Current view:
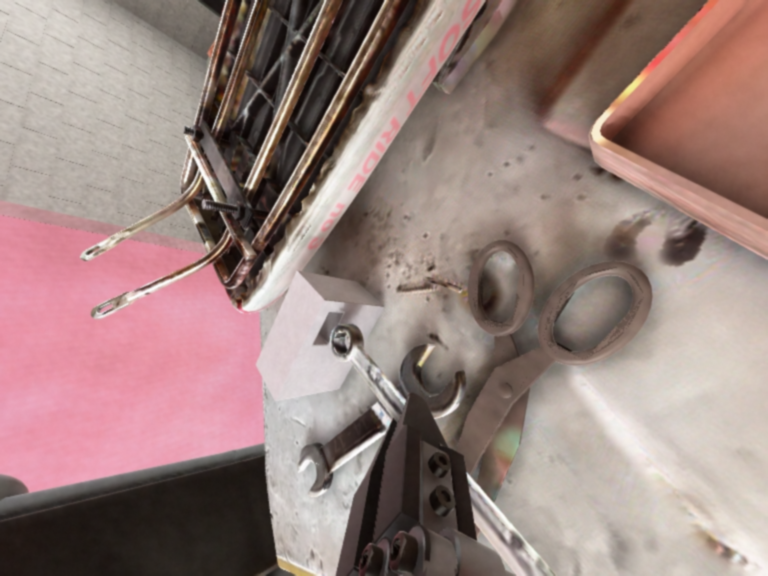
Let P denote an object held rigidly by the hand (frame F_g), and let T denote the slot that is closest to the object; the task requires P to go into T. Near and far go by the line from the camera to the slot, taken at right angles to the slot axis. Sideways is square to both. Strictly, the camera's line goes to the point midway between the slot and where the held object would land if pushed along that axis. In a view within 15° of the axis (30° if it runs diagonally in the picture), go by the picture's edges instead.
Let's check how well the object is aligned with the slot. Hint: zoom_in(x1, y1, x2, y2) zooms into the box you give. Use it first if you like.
zoom_in(300, 270, 450, 420)
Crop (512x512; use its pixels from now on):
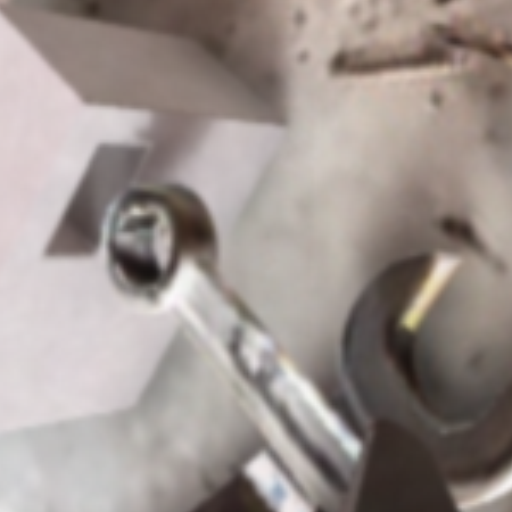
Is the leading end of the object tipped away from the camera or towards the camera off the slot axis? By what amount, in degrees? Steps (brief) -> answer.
If it were straight, the object would be seen about 52° from end-on
It's seen about 54° from end-on
Its rear end leans 54 - 52 = 2° away from the camera, so its leading end points towards the camera
Answer: 2° towards
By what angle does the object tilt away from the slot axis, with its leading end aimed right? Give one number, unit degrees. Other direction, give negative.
1
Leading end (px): (127, 207)
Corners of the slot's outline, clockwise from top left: (98, 143), (149, 146), (94, 254), (42, 256)
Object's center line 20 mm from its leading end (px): (201, 297)
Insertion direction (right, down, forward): [-0.62, -0.51, 0.60]
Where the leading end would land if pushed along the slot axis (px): (113, 190)
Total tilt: 2°
